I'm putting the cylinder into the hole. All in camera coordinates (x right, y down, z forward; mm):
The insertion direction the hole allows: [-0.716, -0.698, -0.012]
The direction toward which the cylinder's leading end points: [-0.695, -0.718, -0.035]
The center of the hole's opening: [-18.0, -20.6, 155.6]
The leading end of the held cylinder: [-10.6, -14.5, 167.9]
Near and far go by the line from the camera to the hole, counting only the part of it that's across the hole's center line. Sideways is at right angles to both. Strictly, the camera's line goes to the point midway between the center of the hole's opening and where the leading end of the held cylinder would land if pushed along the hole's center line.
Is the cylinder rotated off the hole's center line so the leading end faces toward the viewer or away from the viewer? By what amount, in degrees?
toward, 1°
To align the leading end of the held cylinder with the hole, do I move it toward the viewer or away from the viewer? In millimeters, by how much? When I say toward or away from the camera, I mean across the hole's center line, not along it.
toward, 12.2 mm
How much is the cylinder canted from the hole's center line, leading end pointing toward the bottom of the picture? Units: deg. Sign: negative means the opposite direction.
-2
